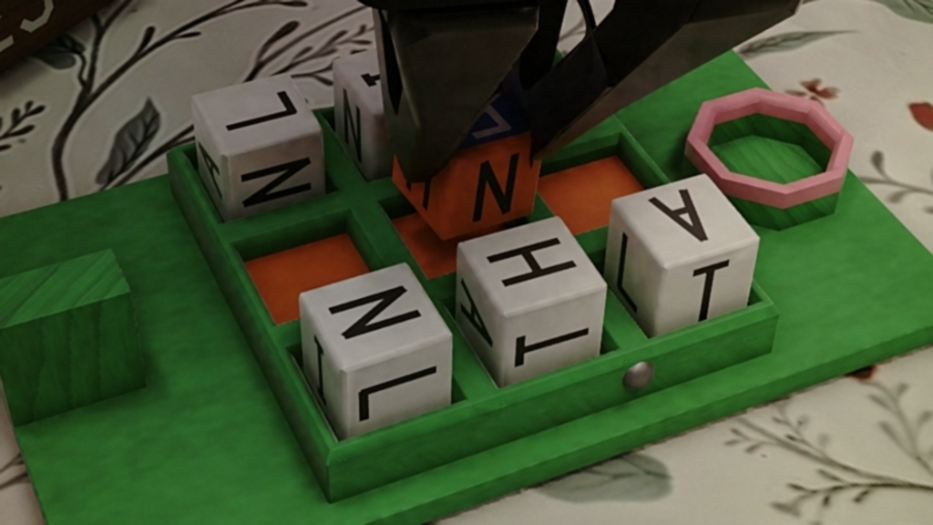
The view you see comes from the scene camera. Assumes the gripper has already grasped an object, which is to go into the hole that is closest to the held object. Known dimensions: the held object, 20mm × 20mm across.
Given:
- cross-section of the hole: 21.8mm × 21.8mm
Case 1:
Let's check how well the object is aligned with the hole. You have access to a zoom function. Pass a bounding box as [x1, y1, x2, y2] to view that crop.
[310, 50, 640, 380]
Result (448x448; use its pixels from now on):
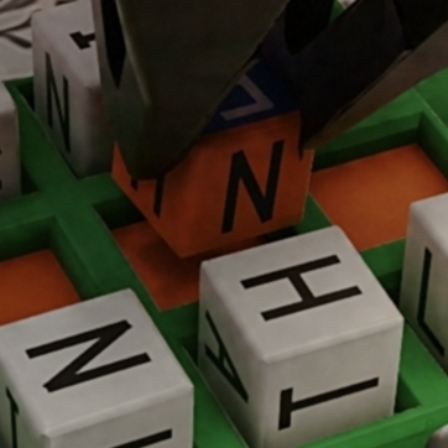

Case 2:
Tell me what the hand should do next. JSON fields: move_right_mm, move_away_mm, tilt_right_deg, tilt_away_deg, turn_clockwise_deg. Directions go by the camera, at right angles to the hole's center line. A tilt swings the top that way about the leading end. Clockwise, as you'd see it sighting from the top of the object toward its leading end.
{"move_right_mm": -0.4, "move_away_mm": 0.2, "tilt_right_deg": -5, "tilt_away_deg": -2, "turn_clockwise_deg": 6}

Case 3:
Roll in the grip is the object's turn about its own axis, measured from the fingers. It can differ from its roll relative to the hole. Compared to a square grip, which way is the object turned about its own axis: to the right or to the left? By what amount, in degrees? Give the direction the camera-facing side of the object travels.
right, 13°
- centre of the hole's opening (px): [202, 233]
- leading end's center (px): [206, 202]
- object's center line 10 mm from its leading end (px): [213, 144]
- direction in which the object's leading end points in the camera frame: [-0.11, 0.75, 0.65]
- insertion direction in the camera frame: [-0.02, 0.73, 0.68]
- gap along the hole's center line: 5.9 mm
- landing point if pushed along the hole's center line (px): [205, 234]
